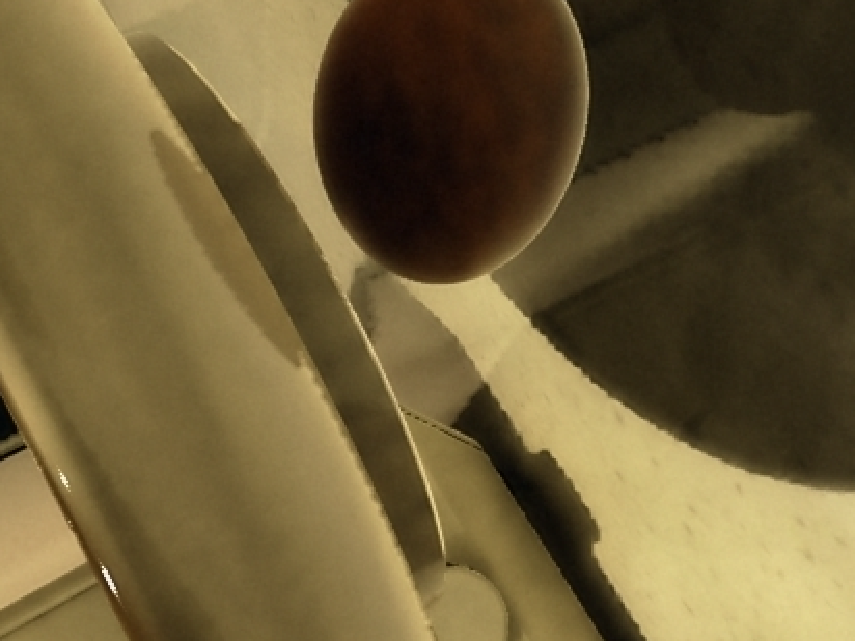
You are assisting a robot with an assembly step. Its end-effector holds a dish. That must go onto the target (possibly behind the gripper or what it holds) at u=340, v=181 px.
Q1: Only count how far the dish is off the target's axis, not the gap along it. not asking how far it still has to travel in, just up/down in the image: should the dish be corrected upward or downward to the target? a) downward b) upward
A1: b
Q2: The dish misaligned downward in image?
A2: Yes
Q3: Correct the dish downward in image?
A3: No
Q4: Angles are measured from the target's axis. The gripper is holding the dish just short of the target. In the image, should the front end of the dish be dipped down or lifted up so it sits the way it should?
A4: down
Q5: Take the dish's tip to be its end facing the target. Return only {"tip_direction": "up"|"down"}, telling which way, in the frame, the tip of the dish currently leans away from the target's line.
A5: {"tip_direction": "up"}
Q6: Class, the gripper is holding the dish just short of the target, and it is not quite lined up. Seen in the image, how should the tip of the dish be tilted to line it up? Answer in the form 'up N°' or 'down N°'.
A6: down 2°
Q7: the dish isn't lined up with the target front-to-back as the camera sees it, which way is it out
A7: forward, toward the camera
